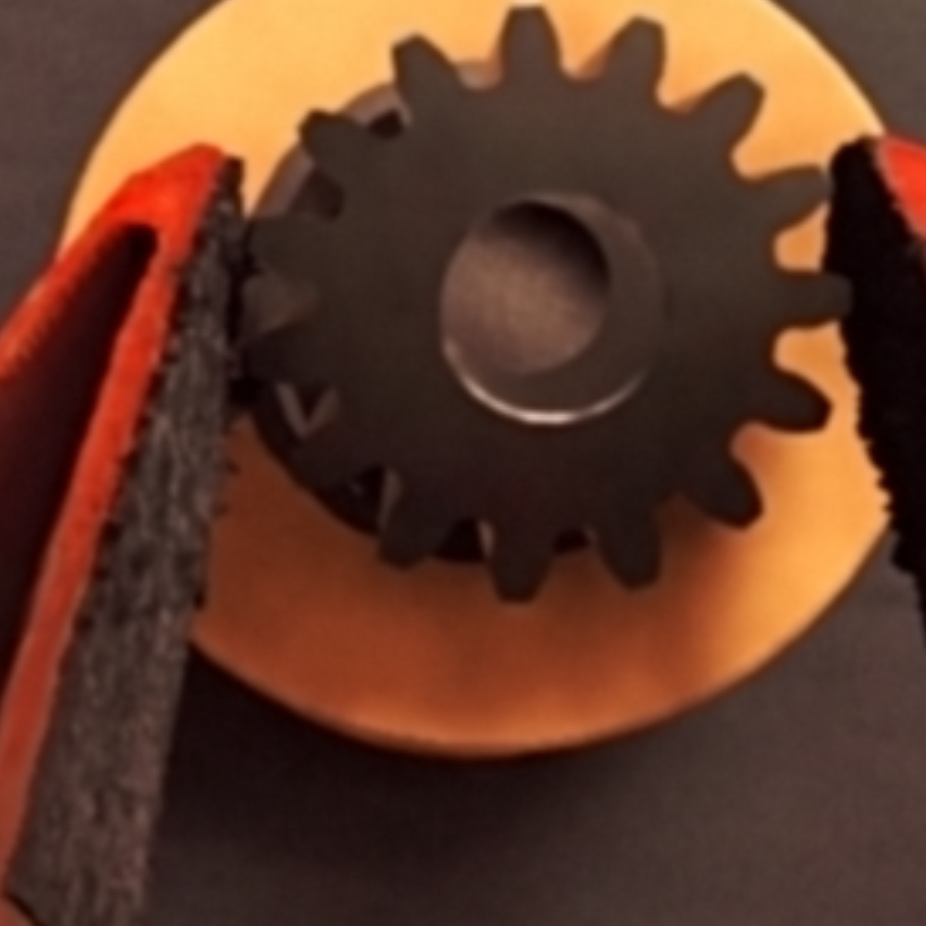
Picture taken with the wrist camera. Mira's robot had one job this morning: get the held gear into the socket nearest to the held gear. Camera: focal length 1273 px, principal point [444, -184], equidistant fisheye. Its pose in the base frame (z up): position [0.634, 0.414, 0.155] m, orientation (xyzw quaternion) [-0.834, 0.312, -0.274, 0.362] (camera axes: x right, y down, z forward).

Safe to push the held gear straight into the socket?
No. Swing the held gear's tail end 4° left and 18° up in the image, pivoting on its leading end. Shift the held gear 2.9 mm left and 1.0 mm up in the image. Then push it straight in.
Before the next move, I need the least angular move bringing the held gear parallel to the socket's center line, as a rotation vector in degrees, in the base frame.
[-14, 10, -6]
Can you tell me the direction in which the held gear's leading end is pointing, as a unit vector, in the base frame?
[0.54, 0.26, -0.80]
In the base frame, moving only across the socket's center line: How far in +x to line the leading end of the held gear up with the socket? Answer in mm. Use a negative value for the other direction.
-1.2
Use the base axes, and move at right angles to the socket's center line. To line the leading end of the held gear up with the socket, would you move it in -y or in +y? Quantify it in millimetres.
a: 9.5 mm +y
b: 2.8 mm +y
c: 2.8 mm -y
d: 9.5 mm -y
b
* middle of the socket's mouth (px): [490, 299]
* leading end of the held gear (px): [523, 286]
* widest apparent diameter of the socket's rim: 462 px
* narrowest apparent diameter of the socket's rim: 436 px
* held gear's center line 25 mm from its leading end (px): [554, 306]
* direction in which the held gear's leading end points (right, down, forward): [-0.02, 0.31, 0.95]
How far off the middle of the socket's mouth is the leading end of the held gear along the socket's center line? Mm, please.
Hard to tell from nearly end-on: roughly 0 to 11 mm. A look from the side would help.
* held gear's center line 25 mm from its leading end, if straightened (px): [525, 195]
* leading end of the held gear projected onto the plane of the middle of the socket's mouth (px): [522, 308]
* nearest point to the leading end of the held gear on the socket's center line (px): [488, 276]
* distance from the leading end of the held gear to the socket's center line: 3.1 mm
